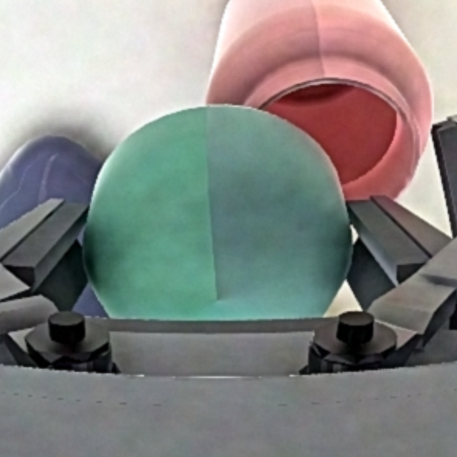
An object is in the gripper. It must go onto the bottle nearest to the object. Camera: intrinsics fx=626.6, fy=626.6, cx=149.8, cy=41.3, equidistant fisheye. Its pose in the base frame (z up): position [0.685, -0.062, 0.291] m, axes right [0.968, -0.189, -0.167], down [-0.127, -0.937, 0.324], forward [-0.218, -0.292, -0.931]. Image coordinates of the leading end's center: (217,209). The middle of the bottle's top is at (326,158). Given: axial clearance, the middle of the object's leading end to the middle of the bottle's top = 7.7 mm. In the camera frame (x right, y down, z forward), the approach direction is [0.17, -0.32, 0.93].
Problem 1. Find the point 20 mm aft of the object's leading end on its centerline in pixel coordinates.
(217,249)
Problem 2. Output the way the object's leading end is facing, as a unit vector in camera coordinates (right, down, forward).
[0.09, -0.32, 0.94]
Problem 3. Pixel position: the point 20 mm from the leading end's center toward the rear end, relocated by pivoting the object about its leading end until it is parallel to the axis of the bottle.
(211,250)
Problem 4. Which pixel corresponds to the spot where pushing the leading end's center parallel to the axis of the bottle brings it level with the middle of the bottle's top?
(219,195)
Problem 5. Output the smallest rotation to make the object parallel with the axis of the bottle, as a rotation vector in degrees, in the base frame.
[0, -4, 0]
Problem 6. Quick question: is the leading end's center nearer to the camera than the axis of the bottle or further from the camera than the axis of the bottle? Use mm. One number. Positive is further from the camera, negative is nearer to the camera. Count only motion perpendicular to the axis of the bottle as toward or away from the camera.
12.3
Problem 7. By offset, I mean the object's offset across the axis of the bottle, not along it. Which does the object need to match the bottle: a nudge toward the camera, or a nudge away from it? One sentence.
It needs a nudge toward the camera.
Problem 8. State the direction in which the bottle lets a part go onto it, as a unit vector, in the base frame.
[0.00, 0.00, -1.00]
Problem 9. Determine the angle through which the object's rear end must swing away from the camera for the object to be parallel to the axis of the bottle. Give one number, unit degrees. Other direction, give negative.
0
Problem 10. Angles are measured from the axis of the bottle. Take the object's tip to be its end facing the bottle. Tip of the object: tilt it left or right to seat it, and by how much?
Right by 4°
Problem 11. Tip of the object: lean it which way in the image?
Right
